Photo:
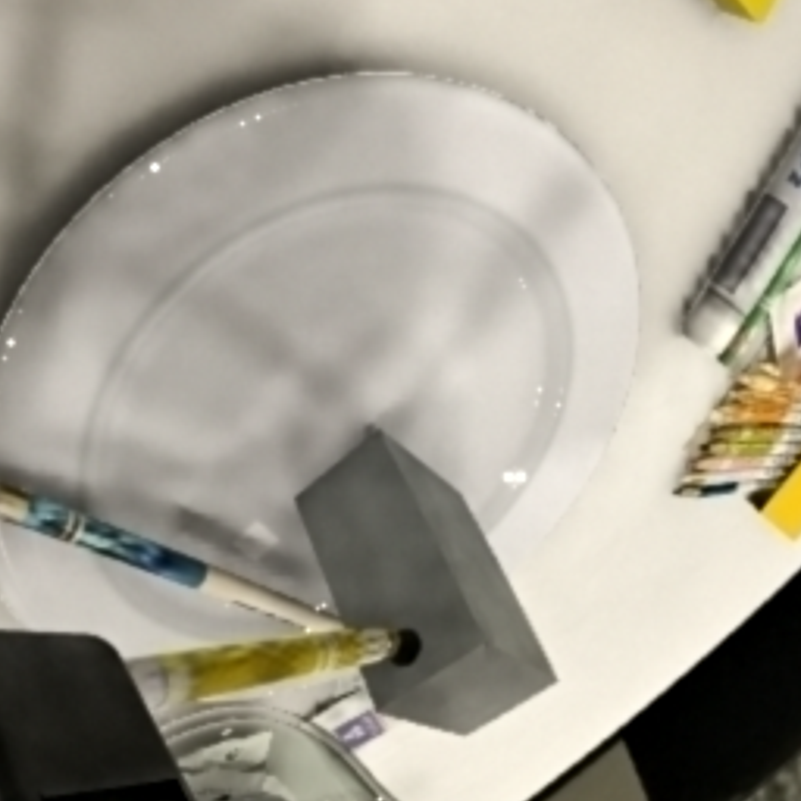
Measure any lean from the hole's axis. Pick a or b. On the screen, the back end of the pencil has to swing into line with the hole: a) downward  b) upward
b
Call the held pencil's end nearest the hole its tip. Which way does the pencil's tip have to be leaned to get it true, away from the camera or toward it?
Toward
